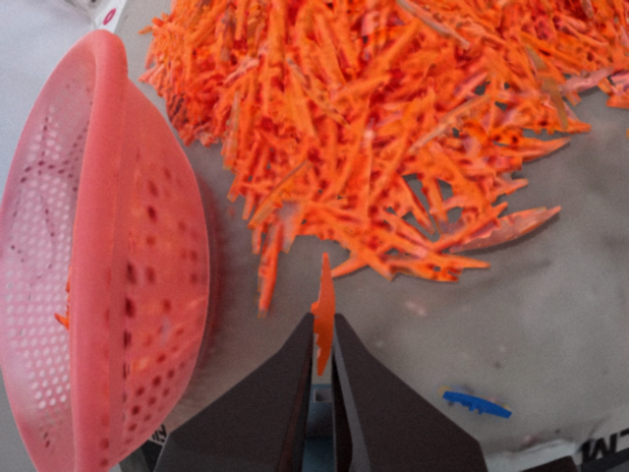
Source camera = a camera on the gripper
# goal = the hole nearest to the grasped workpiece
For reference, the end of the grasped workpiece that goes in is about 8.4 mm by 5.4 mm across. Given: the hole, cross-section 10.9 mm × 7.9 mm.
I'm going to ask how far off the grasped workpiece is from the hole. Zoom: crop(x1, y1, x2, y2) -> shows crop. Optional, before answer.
crop(250, 300, 370, 420)
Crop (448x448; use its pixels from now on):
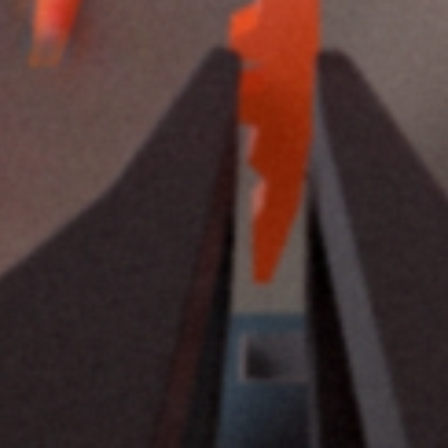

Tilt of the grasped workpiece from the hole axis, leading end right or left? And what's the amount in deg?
4 degrees left

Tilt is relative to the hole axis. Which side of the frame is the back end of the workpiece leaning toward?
Right

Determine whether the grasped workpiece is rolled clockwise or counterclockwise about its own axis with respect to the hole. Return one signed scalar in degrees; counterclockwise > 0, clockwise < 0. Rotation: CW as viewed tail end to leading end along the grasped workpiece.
1

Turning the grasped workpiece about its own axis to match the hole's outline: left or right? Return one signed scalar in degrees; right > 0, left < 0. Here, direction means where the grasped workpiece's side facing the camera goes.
-1

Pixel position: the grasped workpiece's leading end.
(262, 268)

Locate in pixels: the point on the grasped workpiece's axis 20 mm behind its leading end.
(274, 106)

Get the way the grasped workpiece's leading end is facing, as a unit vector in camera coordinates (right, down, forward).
[-0.05, 0.98, 0.22]

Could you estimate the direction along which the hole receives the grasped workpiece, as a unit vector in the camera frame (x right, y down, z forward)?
[0.02, 0.98, 0.21]

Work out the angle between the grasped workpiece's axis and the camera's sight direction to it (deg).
53

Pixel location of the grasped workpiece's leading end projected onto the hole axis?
(293, 268)

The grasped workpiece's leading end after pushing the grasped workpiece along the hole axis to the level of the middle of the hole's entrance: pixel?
(264, 357)

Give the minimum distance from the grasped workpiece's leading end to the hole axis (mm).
3.2
